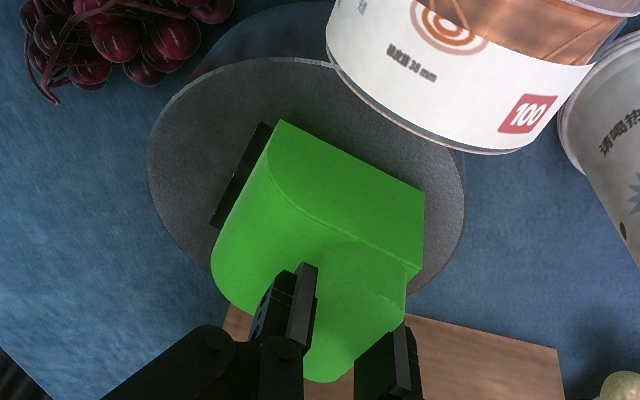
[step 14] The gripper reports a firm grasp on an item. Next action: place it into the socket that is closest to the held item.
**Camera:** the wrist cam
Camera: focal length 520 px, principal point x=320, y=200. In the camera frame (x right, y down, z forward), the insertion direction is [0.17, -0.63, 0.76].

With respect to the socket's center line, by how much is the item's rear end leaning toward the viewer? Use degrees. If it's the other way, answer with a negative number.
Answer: -1.4

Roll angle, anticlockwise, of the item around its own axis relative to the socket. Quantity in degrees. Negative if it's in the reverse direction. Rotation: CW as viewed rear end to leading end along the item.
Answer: -0.5

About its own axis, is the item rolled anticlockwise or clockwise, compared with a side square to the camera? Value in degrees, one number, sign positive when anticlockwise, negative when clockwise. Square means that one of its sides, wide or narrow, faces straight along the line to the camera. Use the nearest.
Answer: -15.6

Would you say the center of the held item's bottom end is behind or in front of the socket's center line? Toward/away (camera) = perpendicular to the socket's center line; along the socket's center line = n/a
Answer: In front

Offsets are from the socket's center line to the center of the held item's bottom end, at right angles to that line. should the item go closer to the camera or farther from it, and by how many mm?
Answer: farther from the camera, 6.7 mm

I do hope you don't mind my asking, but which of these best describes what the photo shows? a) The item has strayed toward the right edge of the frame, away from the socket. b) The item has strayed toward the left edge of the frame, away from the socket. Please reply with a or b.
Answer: a

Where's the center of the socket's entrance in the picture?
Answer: x=300, y=210

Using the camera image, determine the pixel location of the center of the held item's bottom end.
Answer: x=318, y=207

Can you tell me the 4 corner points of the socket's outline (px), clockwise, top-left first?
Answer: x=259, y=120, x=404, y=194, x=332, y=282, x=208, y=224

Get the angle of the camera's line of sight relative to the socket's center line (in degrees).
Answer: 42.3 degrees

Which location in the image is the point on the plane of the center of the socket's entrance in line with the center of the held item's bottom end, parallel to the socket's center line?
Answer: x=319, y=203
